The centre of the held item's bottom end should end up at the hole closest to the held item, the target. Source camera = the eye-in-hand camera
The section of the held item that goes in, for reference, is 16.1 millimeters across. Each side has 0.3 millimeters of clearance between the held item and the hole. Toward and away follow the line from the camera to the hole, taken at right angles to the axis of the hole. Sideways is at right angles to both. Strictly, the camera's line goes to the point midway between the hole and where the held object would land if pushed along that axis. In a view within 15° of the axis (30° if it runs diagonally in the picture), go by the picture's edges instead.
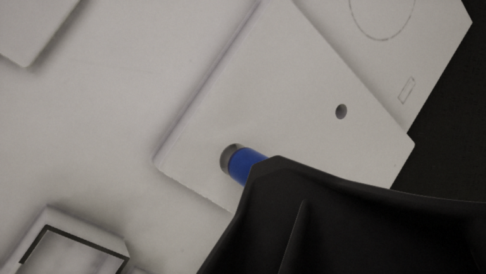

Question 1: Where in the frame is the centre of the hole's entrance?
[234, 159]

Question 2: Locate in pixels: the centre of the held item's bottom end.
[243, 164]

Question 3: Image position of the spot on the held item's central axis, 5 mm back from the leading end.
[248, 167]

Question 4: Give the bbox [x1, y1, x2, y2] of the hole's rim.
[219, 143, 249, 175]

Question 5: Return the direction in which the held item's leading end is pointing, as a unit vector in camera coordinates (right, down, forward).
[-0.47, -0.22, 0.86]

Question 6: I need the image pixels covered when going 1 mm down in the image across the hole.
2.0

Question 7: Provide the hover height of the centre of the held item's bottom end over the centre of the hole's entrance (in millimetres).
21.8 mm

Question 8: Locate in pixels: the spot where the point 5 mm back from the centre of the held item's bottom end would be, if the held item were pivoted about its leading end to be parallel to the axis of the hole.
[248, 167]

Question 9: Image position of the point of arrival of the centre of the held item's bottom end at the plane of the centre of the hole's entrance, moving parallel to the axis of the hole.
[222, 152]

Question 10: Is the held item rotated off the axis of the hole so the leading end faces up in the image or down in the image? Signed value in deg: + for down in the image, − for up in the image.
-1.2

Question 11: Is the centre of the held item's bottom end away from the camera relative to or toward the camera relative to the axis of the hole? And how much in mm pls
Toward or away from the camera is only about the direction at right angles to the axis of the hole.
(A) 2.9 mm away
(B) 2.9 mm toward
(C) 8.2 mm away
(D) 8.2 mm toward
D
